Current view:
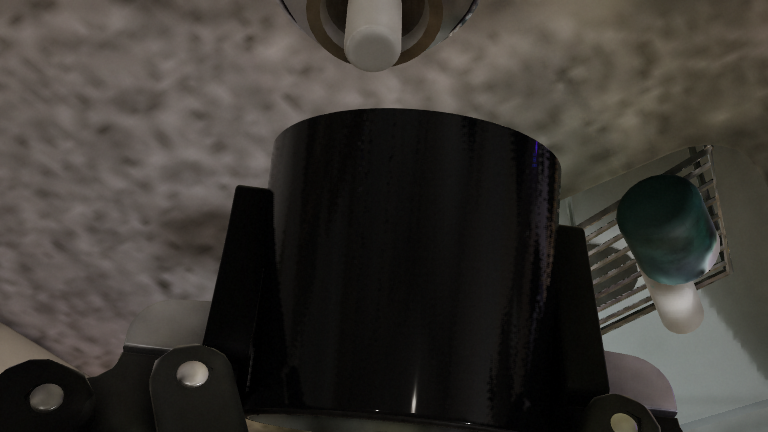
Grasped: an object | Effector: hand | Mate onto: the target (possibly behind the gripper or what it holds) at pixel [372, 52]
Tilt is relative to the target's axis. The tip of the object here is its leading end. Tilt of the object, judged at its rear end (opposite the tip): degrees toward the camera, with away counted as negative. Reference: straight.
-26°
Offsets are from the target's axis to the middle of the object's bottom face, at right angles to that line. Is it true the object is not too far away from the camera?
Yes
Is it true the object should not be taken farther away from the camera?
No
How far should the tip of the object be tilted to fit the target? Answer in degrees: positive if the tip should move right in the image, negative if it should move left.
-4°
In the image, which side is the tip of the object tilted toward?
Right
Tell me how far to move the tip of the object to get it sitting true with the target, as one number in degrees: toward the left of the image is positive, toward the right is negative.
4°
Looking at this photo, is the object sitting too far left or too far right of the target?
It's sitting too far right.
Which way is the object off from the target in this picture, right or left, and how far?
Right, 9.1 mm
